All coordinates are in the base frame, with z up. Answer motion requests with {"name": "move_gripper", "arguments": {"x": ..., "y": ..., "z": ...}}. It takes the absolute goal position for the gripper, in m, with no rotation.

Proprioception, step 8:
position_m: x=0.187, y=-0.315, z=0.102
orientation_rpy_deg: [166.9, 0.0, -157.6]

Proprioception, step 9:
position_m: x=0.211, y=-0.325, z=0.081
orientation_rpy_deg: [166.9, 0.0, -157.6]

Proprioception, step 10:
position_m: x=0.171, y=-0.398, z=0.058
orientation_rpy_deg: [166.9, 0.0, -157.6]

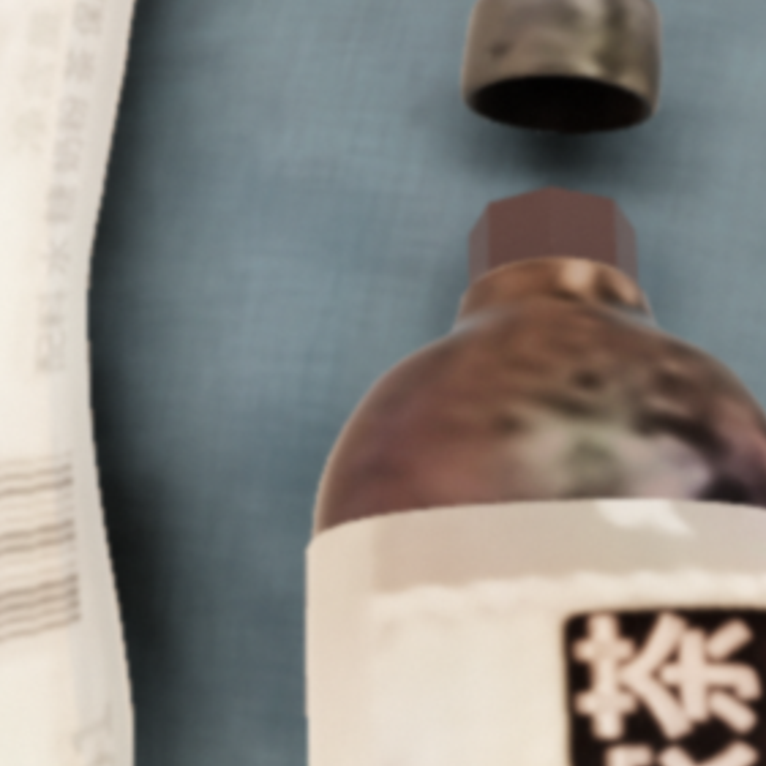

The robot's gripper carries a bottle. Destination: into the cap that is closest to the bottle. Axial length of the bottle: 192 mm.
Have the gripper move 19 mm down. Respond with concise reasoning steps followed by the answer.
Now at x=0.171, y=-0.398, z=0.058
Move by x=0.000, y=0.000, z=-0.019
x: 0.171 + 0.000 = 0.171
y: -0.398 + 0.000 = -0.398
z: 0.058 - 0.019 = 0.039
So: {"name": "move_gripper", "arguments": {"x": 0.171, "y": -0.398, "z": 0.039}}
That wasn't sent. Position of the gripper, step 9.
x=0.211, y=-0.325, z=0.081
